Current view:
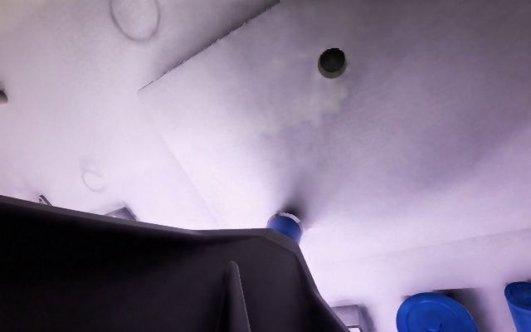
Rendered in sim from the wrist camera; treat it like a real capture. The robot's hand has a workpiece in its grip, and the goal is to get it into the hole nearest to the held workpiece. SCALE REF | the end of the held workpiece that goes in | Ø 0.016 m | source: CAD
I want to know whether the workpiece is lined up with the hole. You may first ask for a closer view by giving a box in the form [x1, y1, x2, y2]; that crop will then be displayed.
[230, 180, 330, 280]
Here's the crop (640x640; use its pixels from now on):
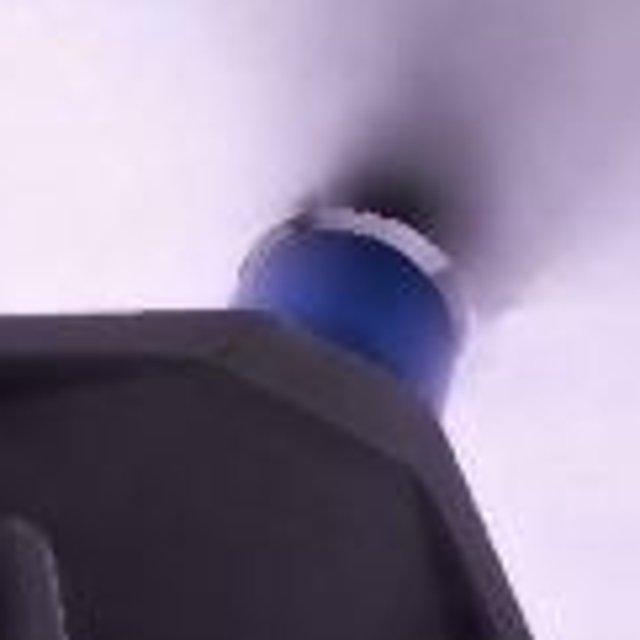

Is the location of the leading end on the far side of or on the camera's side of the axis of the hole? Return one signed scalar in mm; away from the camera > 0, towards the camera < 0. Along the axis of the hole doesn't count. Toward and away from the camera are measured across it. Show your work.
Leading end at (341, 337), hole at (351, 308)
Gap along the axis ≈ 5.3 mm
Pushed straight in, it lands at (353, 287)
Its miss has a component of 20.9 px towards the camera
Scale that way ≈ 10.7 px/mm
Offset = 20.9 / 10.7 = 2.0 mm
=> -2.0

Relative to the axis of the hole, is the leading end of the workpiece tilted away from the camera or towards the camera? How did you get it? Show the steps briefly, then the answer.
Leading end at (341, 337)
10 mm back along its center line: (314, 405)
If it were straight, that would be at (315, 443)
The difference has a component of 31.2 px towards the camera
At about 11.55 px/mm, that's 31.2 / 11.55 = 2.7 mm
Its tail end leans asin(2.7 / 10) = 16° that way, so its leading end points away from the camera
=> away
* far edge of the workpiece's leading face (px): (315, 438)
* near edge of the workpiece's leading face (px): (368, 231)
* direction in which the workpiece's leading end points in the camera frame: [0.24, -0.18, 0.95]
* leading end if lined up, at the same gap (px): (339, 358)
